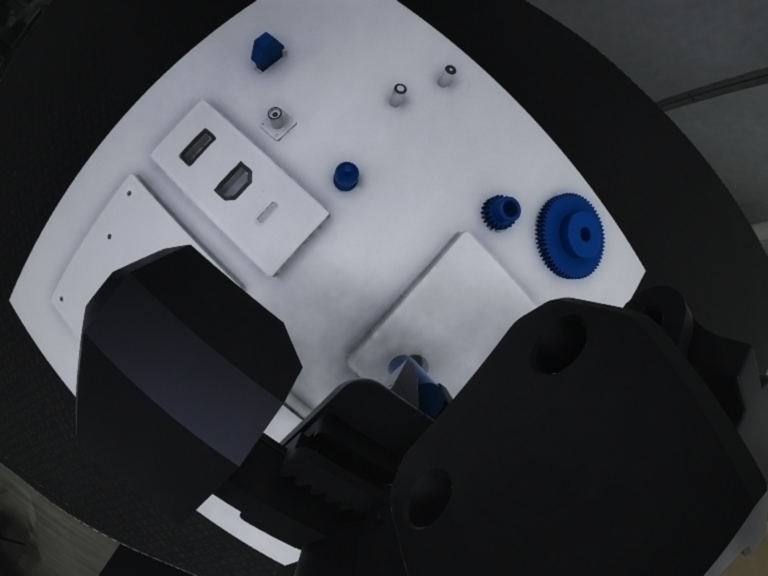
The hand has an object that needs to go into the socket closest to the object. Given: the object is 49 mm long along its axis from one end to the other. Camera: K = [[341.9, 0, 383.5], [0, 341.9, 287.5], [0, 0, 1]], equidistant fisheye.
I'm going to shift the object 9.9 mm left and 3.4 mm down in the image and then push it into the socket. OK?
No. That move goes the wrong way. Move the object 9.9 mm right and 3.4 mm down in the image. Then guide it straight in.
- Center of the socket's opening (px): [414, 368]
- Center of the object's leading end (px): [402, 369]
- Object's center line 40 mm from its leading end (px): [420, 394]
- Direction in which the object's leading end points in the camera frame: [-0.15, -0.05, 0.99]
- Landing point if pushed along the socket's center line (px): [398, 363]
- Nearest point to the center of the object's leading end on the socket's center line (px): [419, 373]
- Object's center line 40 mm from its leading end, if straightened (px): [422, 392]
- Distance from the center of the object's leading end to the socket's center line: 10.5 mm
